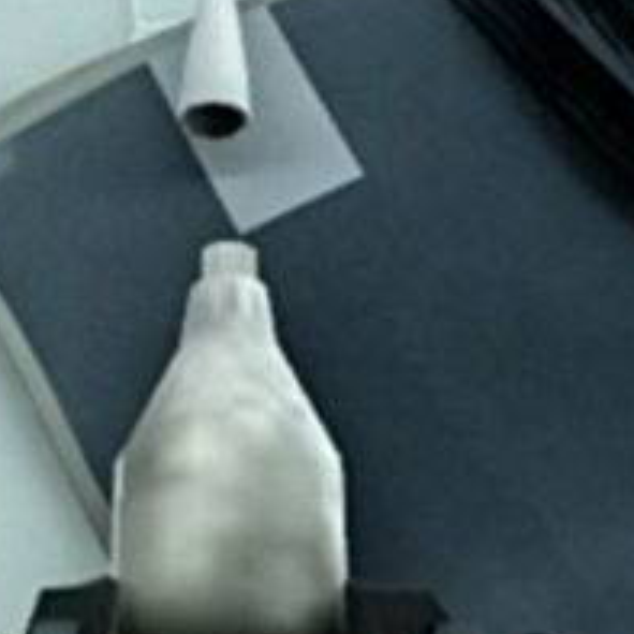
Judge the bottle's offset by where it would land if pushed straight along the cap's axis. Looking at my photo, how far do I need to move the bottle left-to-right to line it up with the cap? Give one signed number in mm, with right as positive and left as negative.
-3.5 mm
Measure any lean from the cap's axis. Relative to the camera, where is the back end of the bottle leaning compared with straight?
Toward the camera
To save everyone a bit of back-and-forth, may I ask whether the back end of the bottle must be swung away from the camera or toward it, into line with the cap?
Away
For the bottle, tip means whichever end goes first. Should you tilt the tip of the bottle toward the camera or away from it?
toward
